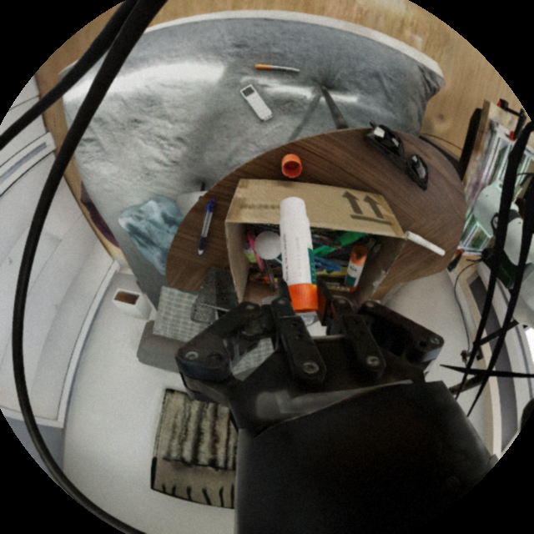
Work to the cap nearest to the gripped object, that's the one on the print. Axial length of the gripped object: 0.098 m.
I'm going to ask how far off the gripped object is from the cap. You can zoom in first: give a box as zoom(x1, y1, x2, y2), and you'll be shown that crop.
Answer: zoom(210, 120, 410, 320)
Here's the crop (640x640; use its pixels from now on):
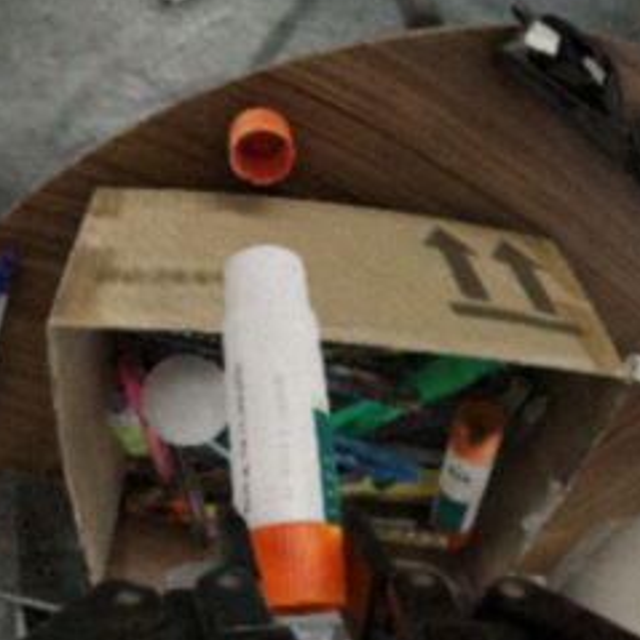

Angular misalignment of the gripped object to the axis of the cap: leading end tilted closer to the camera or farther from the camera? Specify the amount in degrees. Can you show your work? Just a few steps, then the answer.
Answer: If it were straight, the gripped object would be seen about 34° from end-on
It's seen about 54° from end-on
Its back end leans 54 - 34 = 20° farther from the camera, so its leading end points closer to the camera
Final answer: closer, 20 degrees

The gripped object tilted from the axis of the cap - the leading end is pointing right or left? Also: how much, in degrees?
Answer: left, 1 degree

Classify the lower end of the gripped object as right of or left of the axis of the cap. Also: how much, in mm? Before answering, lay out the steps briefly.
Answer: Leading end at x=263, y=270, cap at x=262, y=156
Gap along the axis ≈ 92.4 mm
Pushed straight in, it lands at x=251, y=148
Its miss has a component of 9.3 px left
Scale that way ≈ 2.46 px/mm
Offset = 9.3 / 2.46 = 3.8 mm
Final answer: left, 3.8 mm

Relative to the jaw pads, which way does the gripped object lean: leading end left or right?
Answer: left

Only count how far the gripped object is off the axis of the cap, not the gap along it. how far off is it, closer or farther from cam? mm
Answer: closer, 4.2 mm

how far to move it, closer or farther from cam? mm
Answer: farther, 4.2 mm

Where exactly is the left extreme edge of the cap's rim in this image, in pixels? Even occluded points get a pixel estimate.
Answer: x=232, y=159

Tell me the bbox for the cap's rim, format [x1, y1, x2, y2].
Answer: [232, 130, 291, 181]

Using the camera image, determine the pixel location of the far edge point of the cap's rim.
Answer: x=264, y=181

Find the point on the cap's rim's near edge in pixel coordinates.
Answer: x=259, y=129

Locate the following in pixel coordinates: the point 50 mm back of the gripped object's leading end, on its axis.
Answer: x=279, y=425

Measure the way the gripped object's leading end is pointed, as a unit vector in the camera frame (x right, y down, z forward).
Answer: [-0.03, -0.94, 0.34]
